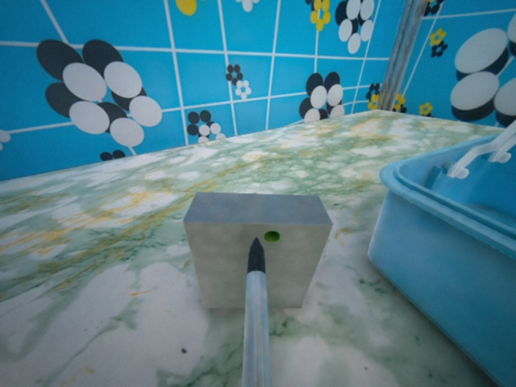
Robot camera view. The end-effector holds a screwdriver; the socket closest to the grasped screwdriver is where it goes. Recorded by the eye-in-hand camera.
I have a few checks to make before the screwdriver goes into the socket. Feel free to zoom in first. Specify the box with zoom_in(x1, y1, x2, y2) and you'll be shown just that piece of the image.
zoom_in(210, 190, 320, 300)
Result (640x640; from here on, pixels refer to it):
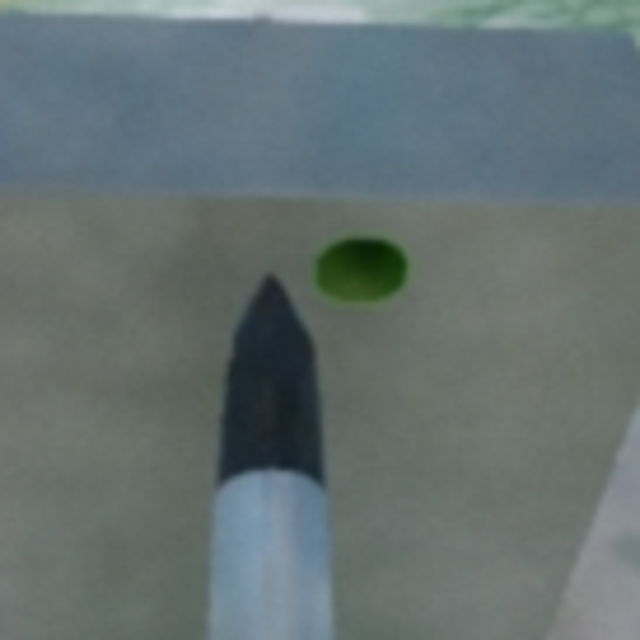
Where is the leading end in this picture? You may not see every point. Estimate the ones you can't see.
(269, 279)
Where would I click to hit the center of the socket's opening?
(361, 271)
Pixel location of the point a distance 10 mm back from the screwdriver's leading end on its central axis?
(270, 416)
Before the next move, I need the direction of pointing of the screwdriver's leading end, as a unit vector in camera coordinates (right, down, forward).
[-0.01, -0.58, 0.82]
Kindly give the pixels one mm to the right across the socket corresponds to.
13.7
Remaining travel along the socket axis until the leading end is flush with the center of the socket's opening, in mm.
6.1 mm
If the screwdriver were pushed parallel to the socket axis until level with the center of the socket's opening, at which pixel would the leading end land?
(269, 212)
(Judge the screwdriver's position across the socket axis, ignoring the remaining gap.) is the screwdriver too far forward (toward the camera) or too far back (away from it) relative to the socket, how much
too far forward, 6.4 mm
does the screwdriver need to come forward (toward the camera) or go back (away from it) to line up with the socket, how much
back, 6.4 mm
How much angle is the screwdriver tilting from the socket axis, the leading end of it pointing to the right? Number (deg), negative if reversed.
+0.5
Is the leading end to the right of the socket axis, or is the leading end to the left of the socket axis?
Left
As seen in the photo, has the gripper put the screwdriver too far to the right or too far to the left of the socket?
It has put it too far to the left.
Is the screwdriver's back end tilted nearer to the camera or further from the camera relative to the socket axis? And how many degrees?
1.2 degrees further
